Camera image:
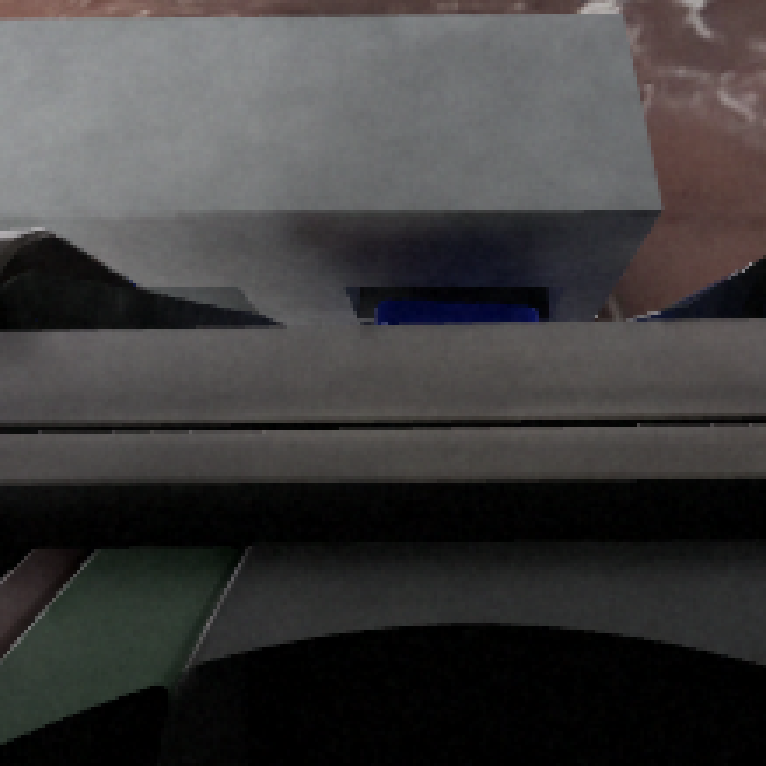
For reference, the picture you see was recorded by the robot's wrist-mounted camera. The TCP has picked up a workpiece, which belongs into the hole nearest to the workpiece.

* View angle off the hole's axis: 73 degrees

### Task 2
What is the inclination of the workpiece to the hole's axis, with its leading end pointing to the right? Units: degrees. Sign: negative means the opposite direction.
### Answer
0
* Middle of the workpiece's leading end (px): (455, 310)

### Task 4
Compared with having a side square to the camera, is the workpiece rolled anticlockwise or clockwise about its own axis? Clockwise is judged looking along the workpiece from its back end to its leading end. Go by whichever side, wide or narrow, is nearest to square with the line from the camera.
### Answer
Clockwise

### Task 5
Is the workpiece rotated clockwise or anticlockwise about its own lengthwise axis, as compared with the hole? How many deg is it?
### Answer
Clockwise, 9 degrees
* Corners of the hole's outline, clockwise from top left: (344, 286), (564, 286), (550, 319), (357, 319)
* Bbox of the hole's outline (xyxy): [344, 286, 564, 319]
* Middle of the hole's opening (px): (453, 304)

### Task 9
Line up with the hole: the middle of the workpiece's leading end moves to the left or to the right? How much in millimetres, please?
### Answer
0 mm

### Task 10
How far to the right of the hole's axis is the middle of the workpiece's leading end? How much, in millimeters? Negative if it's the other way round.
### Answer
0
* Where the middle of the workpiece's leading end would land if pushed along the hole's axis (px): (455, 307)
